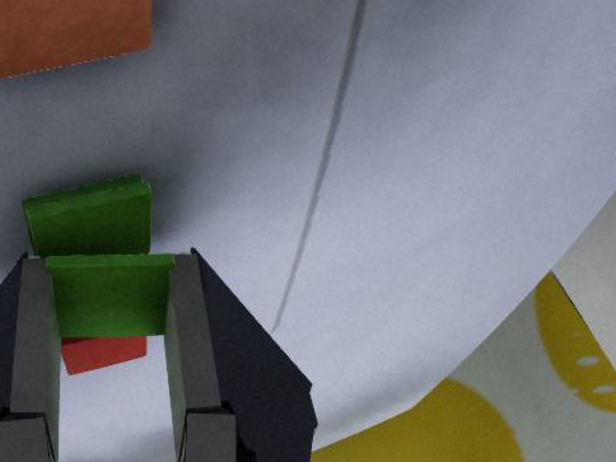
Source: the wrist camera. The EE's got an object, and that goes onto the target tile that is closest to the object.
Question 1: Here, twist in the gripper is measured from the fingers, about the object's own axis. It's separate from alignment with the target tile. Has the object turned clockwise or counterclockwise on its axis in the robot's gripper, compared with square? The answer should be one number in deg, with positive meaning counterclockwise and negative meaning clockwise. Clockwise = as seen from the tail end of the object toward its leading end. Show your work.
Across its leading end, its midline runs from (49, 293) to (169, 291)
Square in the fingers, that would run from (49, 294) to (169, 290)
So it's rolled about 1° clockwise
So: -1
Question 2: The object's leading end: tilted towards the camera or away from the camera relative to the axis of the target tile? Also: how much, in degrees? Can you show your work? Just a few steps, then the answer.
If it were straight, the object would be seen about 64° from end-on
It's seen about 52° from end-on
Its tail end leans 64 - 52 = 12° towards the camera, so its leading end points away from the camera
So: 12° away
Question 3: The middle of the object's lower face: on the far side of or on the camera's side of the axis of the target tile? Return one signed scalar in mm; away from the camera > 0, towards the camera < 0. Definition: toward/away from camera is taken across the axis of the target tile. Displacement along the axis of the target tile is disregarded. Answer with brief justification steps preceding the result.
Leading end at (109, 293), target tile at (94, 239)
Gap along the axis ≈ 10.8 mm
Pushed straight on, it lands at (97, 251)
Its miss has a component of 13.0 px away from the camera
Scale that way ≈ 2.3 px/mm
Offset = 13.0 / 2.3 = 5.7 mm
So: 5.7
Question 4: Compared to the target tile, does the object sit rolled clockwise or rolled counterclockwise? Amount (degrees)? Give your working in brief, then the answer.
Across its leading end, its midline runs from (49, 293) to (169, 291)
Matched to the target tile, that would run from (49, 296) to (169, 288)
So it's rolled about 4° clockwise
So: 4° clockwise
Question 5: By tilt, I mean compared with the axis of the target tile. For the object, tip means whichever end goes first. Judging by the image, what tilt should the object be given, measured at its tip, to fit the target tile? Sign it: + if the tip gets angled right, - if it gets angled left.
-11°
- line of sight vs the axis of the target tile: 59°
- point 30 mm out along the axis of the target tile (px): (132, 363)
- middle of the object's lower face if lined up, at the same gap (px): (107, 281)
